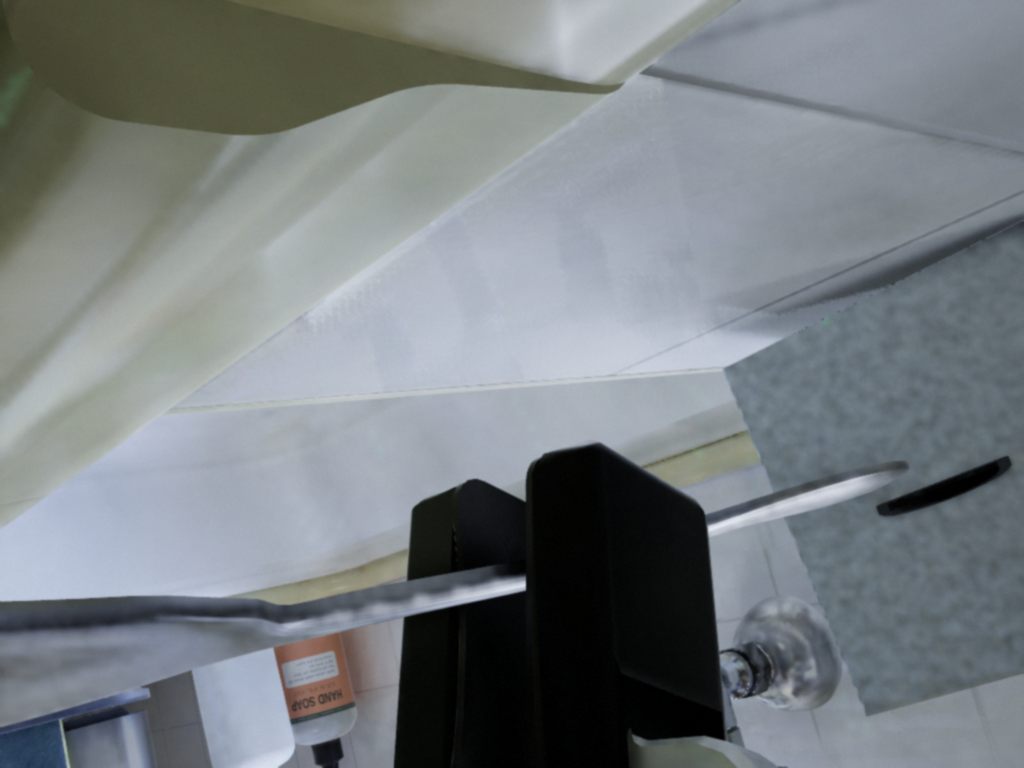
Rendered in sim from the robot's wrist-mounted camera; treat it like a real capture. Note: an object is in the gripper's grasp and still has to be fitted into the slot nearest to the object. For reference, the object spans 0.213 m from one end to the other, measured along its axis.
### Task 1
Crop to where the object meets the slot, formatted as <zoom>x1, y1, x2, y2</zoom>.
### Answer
<zoom>564, 260, 1024, 720</zoom>
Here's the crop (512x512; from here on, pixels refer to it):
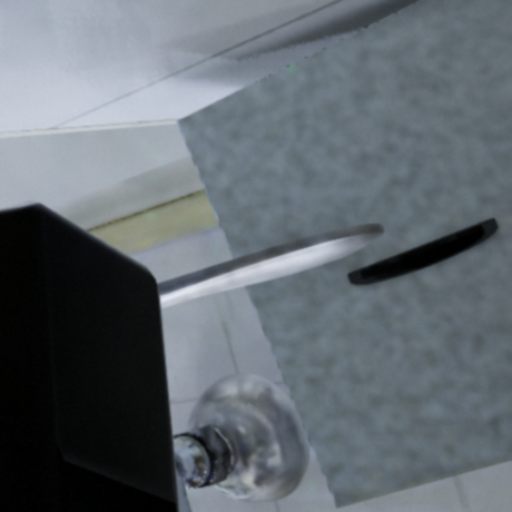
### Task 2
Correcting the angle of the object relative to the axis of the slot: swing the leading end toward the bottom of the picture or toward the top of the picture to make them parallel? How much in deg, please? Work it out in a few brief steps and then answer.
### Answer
Leading end at (341, 252)
50 mm back along its center line: (203, 273)
If it were straight, that would be at (207, 280)
The difference has a component of 6.0 px toward the top of the picture
At about 8.56 px/mm, that's 6.0 / 8.56 = 0.7 mm
Its back end leans asin(0.7 / 50) = 1° that way, so its leading end points toward the bottom of the picture
Answer: Up, 1 degree
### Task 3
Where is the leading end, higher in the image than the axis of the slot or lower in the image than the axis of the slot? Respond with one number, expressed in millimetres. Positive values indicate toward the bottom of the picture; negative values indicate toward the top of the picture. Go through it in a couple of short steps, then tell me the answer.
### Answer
Leading end at (341, 252), slot at (422, 256)
Gap along the axis ≈ 32.6 mm
Pushed straight in, it lands at (400, 239)
Its miss has a component of 16.3 px toward the top of the picture
Scale that way ≈ 5.85 px/mm
Offset = 16.3 / 5.85 = 2.8 mm
Answer: -2.8
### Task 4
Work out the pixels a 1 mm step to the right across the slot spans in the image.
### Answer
6.1
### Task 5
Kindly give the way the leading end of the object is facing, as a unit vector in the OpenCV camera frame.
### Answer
[0.59, 0.02, 0.81]
